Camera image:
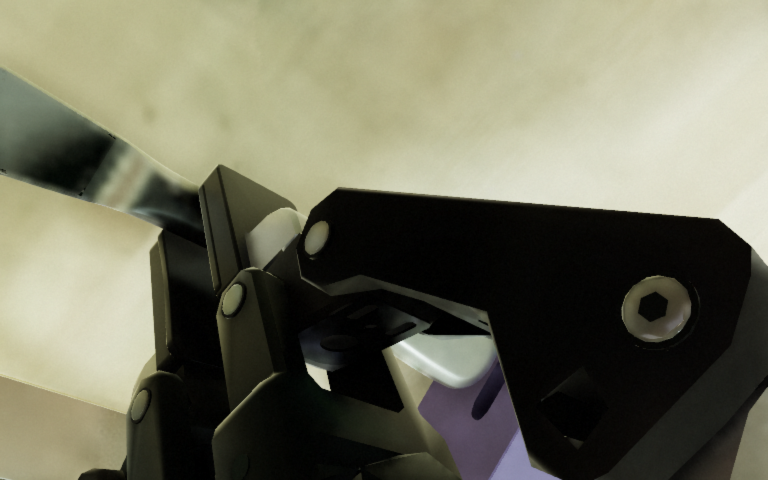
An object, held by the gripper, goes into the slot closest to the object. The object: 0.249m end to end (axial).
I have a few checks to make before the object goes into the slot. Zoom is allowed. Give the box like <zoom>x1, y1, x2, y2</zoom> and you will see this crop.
<zoom>390, 290, 580, 480</zoom>
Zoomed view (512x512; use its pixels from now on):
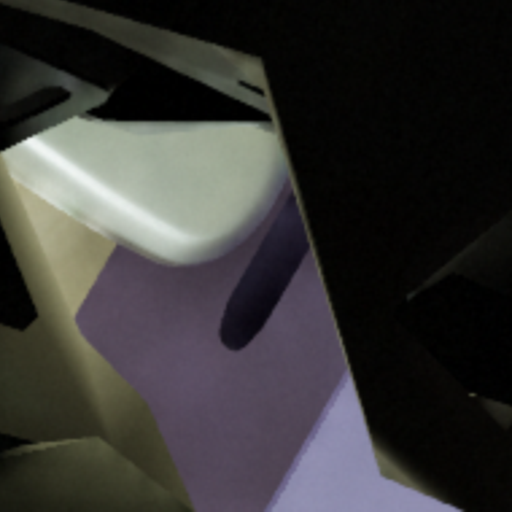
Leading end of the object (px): (269, 193)
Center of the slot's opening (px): (279, 255)
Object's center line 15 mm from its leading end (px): (189, 153)
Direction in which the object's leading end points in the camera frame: [0.70, 0.41, 0.58]
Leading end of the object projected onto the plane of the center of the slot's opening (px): (323, 222)
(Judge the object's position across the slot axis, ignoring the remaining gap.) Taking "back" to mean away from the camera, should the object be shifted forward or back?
back
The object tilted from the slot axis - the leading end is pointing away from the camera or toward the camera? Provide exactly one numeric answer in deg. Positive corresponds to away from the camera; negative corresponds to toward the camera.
+2.1
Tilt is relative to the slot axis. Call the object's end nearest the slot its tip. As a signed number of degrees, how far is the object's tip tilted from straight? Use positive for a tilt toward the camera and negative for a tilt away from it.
-2.1°
